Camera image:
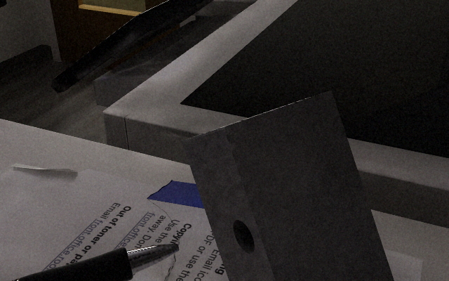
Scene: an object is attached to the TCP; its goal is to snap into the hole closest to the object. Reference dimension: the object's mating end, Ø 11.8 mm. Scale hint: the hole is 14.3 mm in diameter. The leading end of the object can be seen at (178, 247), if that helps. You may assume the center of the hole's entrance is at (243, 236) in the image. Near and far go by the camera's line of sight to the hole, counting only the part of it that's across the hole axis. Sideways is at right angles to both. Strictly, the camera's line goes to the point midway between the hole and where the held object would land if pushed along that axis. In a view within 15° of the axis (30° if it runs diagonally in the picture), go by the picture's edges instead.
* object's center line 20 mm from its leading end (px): (123, 264)
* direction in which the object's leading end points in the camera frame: [0.93, -0.25, 0.26]
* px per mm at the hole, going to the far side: 1.1
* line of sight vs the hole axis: 64 degrees
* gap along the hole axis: 28 mm
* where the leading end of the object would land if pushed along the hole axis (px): (241, 217)

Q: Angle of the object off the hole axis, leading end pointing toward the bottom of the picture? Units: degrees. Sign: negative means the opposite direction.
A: 7

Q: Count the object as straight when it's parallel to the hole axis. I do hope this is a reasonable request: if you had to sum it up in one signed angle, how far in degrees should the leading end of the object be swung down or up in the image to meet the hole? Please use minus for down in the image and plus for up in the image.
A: +7°

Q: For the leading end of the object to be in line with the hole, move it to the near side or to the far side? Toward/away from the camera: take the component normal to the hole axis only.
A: far side

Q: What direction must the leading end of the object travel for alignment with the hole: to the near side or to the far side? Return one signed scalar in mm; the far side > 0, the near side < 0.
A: 5

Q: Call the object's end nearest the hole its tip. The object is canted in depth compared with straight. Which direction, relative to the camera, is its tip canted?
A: Toward the camera

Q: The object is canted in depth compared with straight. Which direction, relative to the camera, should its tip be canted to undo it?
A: Away from the camera
